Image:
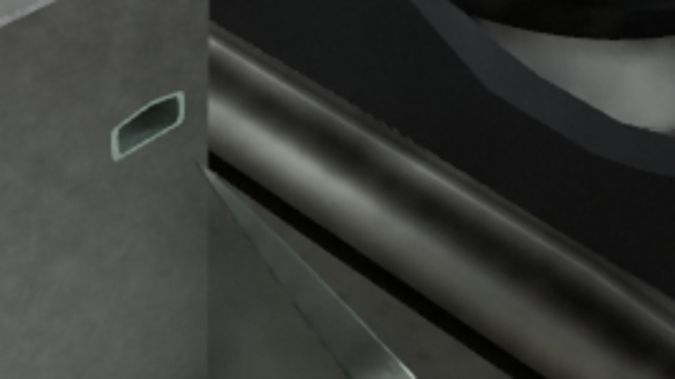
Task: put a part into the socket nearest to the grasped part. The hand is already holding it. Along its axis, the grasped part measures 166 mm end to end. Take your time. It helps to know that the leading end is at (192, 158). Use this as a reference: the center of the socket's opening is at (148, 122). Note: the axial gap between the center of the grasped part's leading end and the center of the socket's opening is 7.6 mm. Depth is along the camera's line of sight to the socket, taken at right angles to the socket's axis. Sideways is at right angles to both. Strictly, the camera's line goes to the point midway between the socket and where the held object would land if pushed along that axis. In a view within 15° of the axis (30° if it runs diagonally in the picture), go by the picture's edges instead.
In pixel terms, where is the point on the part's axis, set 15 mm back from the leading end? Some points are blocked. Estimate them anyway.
(282, 260)
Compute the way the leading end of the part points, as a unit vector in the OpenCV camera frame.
[-0.65, -0.68, 0.34]
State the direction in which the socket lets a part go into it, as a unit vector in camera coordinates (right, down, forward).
[-0.69, -0.44, 0.57]
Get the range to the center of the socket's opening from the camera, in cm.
13.7 cm
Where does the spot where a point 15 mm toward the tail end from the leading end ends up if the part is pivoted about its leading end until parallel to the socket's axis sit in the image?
(290, 231)
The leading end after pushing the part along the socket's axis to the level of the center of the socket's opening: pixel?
(147, 125)
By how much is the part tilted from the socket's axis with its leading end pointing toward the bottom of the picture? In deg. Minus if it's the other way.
-11
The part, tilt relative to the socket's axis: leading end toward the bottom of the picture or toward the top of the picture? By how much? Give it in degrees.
11° up
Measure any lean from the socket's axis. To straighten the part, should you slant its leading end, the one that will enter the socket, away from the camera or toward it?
away
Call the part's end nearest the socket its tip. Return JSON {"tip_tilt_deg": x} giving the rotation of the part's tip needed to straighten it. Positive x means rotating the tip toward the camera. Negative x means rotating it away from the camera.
{"tip_tilt_deg": -16}
